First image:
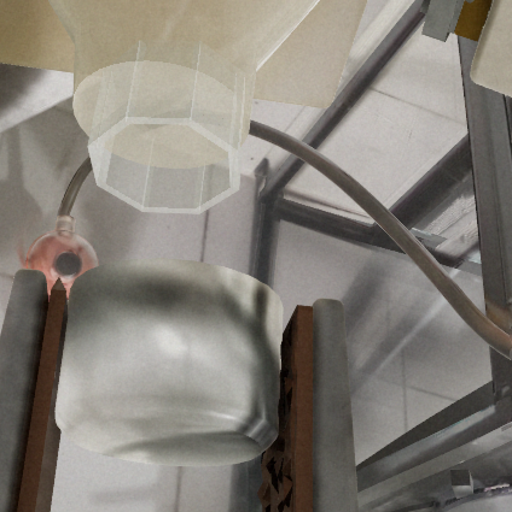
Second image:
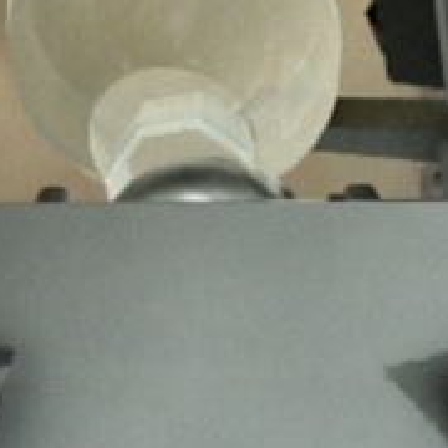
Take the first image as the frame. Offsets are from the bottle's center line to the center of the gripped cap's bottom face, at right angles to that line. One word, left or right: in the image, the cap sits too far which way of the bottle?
right
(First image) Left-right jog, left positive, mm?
4.0 mm
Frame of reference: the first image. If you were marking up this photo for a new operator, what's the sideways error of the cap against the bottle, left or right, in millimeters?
Right, 4.0 mm
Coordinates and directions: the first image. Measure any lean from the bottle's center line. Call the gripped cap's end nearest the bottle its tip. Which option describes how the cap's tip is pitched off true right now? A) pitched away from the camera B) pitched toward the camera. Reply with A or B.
B
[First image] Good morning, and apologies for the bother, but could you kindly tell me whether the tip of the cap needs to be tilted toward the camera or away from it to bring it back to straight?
Away
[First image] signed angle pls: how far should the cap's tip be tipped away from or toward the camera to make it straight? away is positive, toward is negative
+9°
